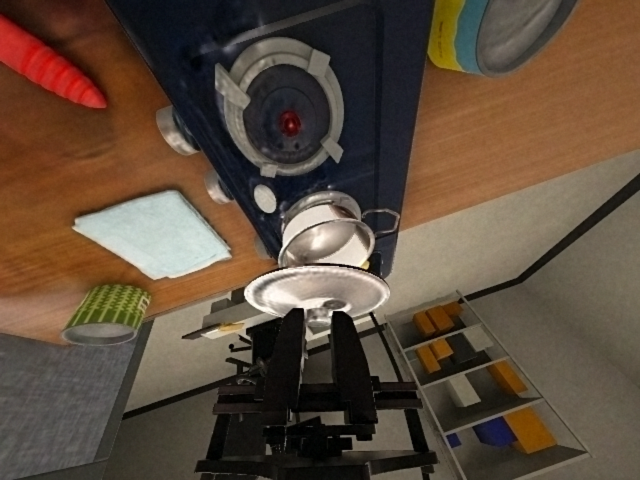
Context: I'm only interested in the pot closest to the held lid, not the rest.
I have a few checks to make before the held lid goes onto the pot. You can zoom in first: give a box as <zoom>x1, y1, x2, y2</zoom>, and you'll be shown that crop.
<zoom>160, 40, 510, 390</zoom>
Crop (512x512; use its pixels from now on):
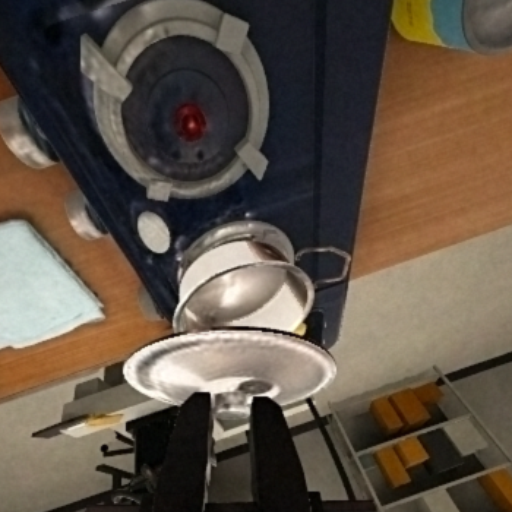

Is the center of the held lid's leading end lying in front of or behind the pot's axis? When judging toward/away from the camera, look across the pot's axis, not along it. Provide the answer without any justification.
in front

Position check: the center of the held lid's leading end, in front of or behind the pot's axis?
in front

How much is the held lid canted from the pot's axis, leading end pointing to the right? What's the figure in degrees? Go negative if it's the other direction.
+14.5

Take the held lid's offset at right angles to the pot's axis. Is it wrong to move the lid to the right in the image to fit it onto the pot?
No

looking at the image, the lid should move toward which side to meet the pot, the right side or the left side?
the right side

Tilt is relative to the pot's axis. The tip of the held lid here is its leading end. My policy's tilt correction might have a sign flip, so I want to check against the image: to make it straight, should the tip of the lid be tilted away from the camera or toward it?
The tip should be tilted away from the camera.

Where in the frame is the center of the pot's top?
(245, 318)

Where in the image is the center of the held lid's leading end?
(231, 377)

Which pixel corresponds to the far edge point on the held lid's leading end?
(245, 406)

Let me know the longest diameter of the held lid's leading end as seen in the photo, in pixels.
212

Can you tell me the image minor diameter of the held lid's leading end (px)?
82

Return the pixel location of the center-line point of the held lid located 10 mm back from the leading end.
(231, 399)

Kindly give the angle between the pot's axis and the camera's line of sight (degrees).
54.3

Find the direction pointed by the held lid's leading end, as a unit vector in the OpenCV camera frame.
[-0.01, -0.79, 0.61]

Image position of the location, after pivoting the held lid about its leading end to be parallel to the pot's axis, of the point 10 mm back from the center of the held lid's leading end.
(236, 398)

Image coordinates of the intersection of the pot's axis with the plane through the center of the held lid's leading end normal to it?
(269, 385)

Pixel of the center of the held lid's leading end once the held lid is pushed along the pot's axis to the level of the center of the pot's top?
(212, 305)
